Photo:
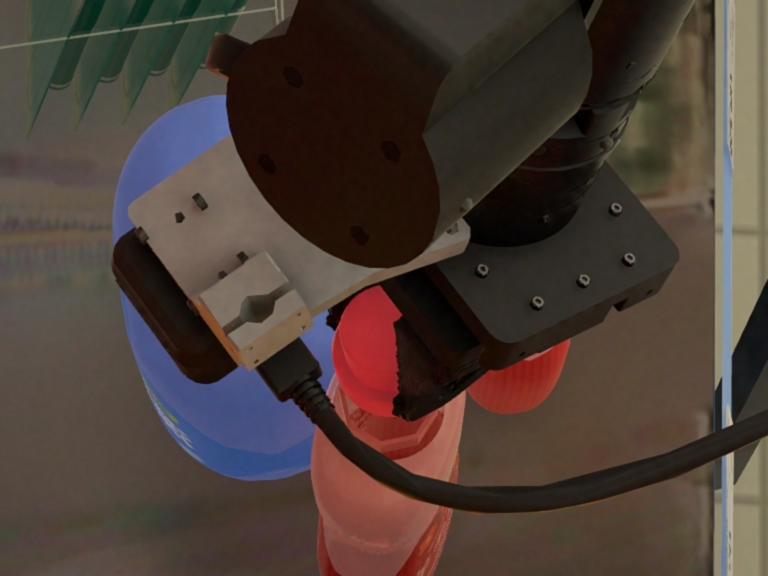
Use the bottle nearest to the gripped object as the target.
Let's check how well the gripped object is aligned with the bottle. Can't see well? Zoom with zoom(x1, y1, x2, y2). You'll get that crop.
zoom(280, 260, 500, 480)
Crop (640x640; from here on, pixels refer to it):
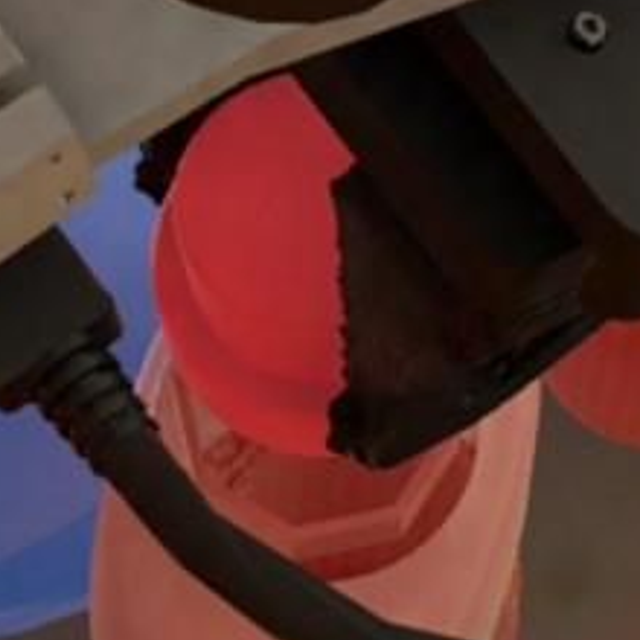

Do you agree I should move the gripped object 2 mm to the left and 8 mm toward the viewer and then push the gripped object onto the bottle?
No. Tilt the gripped object's top 5° to the right and 2° toward the viewer, pivoting on its leading end. Then make that move, and push it straight on.

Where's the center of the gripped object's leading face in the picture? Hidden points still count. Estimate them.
[333, 291]

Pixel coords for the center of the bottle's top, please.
[316, 402]

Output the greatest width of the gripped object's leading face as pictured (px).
352 px

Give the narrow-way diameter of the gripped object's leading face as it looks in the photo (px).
325 px

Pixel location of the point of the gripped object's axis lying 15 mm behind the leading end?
[320, 239]

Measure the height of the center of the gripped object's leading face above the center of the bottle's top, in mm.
12 mm

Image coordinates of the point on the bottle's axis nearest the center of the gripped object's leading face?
[316, 367]

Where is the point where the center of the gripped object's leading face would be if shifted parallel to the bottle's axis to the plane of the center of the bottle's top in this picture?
[332, 327]
